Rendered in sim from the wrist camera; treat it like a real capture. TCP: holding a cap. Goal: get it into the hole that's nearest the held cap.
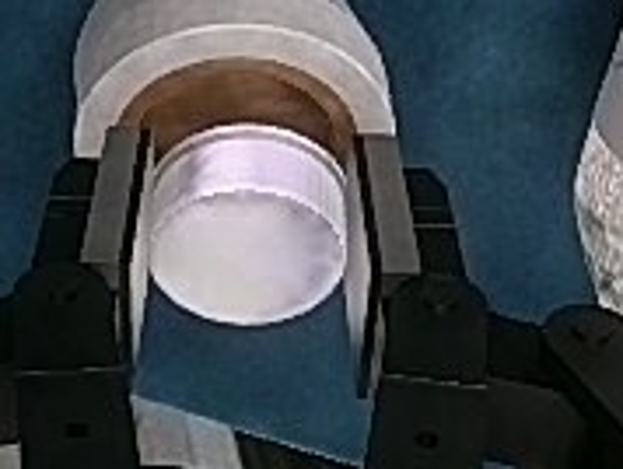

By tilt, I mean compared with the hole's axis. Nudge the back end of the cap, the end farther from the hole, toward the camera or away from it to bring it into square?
Away from it

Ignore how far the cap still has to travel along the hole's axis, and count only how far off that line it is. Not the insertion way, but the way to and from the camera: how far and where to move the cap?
2 mm closer to the camera

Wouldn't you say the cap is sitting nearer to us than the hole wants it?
No
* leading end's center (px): [248, 199]
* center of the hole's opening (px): [235, 151]
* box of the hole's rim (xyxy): [131, 73, 337, 222]
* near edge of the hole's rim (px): [231, 73]
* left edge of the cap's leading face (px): [148, 200]
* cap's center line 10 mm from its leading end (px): [247, 244]
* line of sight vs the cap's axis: 44°
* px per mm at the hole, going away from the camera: 4.5
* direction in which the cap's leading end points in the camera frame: [0.04, -0.57, 0.82]
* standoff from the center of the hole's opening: 9 mm
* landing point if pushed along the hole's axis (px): [246, 159]
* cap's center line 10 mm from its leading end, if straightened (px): [250, 246]
